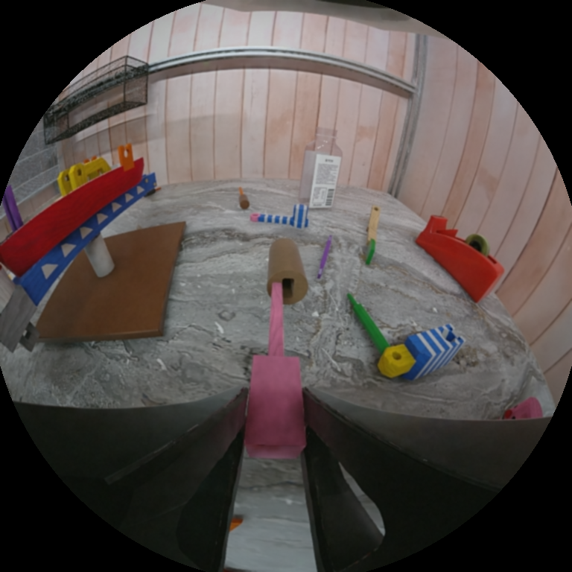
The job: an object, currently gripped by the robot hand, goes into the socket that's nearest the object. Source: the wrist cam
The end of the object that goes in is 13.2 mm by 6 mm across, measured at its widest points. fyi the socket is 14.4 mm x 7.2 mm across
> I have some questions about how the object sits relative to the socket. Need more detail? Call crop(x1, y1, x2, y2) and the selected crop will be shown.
crop(230, 260, 330, 360)
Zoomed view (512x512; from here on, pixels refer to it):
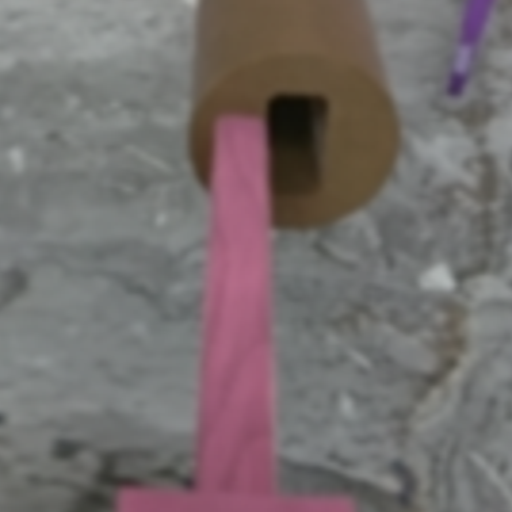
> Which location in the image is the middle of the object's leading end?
[239, 149]
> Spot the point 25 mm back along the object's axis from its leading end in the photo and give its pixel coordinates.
[235, 280]
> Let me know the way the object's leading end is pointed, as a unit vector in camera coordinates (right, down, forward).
[-0.02, -0.51, 0.86]
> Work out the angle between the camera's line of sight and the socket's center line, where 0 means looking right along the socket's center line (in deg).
32
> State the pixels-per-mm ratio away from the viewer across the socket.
7.1
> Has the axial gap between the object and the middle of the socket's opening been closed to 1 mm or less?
Yes
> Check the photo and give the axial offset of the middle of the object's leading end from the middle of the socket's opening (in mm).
0.3
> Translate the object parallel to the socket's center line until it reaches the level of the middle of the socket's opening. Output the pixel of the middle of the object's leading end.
[239, 147]
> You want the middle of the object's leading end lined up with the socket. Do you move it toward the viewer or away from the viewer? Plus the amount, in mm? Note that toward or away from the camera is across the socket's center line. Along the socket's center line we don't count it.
0.3 mm away
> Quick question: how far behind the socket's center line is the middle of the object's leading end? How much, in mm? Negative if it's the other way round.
-0.3
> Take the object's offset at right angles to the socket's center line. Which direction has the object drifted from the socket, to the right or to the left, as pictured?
It has drifted to the left.
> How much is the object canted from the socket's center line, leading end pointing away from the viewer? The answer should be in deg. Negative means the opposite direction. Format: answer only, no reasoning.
1
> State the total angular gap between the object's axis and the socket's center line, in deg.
2
